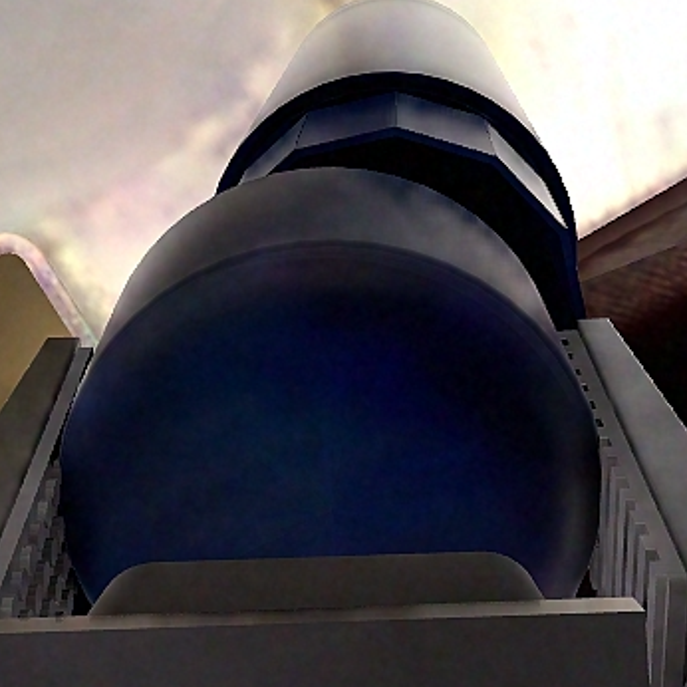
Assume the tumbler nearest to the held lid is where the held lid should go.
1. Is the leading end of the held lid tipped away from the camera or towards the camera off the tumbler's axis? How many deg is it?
Towards, 2°
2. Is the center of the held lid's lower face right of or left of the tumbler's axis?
Left
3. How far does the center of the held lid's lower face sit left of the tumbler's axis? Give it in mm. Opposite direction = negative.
+8.1
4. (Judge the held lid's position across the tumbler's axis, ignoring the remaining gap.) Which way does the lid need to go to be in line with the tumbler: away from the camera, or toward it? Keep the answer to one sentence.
It needs to go toward the camera.
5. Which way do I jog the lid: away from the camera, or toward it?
toward
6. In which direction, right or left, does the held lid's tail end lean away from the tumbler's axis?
Right
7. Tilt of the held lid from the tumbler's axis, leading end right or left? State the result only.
Left
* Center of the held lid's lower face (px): (330, 383)
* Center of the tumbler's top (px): (389, 319)
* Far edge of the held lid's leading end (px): (315, 581)
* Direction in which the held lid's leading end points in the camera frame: [0.00, -0.24, 0.97]
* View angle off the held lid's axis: 26°
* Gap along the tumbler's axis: 8.2 mm
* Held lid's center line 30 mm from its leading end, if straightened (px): (316, 483)
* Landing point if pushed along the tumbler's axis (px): (333, 361)
